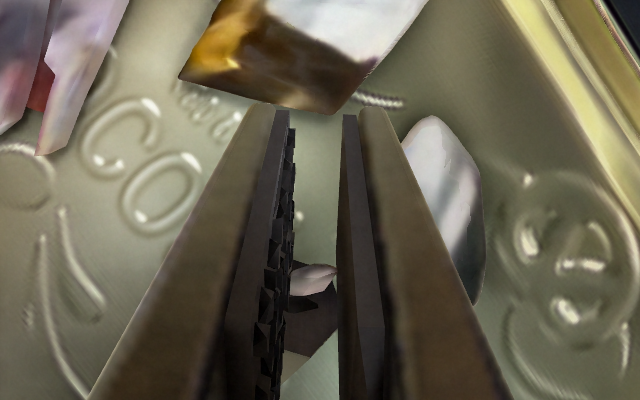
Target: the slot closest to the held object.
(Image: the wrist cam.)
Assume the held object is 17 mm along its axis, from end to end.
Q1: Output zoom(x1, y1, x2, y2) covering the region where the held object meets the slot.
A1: zoom(240, 220, 360, 340)
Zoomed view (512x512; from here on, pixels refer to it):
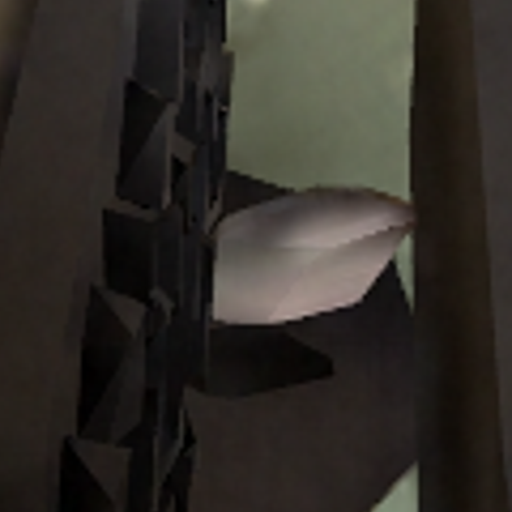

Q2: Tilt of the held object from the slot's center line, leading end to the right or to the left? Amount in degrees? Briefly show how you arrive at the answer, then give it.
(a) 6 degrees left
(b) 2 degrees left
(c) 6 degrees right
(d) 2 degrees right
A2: Leading end at (266,303)
10 mm back along its center line: (301,250)
If it were straight, that would be at (329,215)
The difference has a component of 27.1 px to the left
At about 26.54 px/mm, that's 27.1 / 26.54 = 1.0 mm
Its tail end leans asin(1.0 / 10) = 6° that way, so its leading end points to the right
=> c

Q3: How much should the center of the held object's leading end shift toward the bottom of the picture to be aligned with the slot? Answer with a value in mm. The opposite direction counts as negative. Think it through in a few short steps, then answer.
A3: Leading end at (266,303), slot at (233,361)
Gap along the axis ≈ 0.7 mm
Pushed straight in, it lands at (262,308)
Its miss has a component of 55.4 px toward the top of the picture
Scale that way ≈ 23.91 px/mm
Offset = 55.4 / 23.91 = 2.3 mm
=> 2.3

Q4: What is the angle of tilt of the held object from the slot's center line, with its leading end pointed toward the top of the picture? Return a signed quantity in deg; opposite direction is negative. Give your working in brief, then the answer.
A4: Leading end at (266,303)
10 mm back along its center line: (301,250)
If it were straight, that would be at (329,215)
The difference has a component of 36.6 px toward the bottom of the picture
At about 25.7 px/mm, that's 36.6 / 25.7 = 1.4 mm
Its tail end leans asin(1.4 / 10) = 8° that way, so its leading end points toward the top of the picture
=> 8
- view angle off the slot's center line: 22 degrees
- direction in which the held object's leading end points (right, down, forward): [-0.16, 0.34, 0.93]
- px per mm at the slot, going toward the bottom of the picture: 24.2
